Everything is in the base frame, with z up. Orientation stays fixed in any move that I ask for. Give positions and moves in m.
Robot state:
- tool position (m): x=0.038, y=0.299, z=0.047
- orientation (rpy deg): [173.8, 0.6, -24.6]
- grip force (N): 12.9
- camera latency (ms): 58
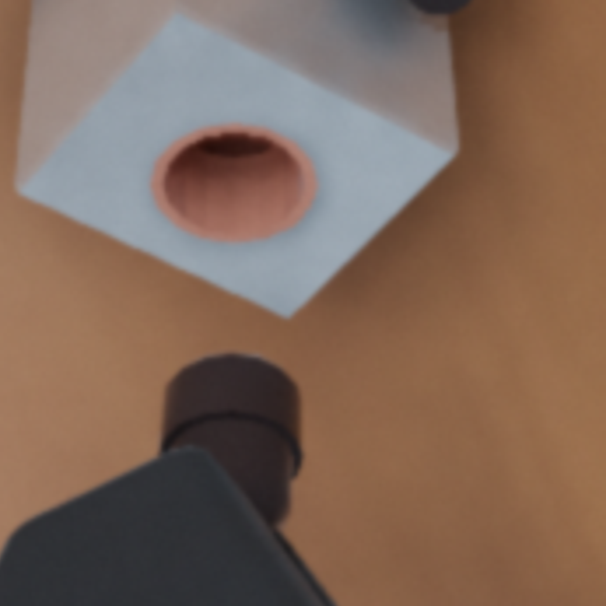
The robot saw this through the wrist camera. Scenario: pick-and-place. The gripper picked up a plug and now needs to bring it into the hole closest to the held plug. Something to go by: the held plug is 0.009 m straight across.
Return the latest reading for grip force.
12.9 N
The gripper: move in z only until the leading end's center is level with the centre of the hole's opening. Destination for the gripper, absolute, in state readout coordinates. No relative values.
x=0.038, y=0.299, z=0.031
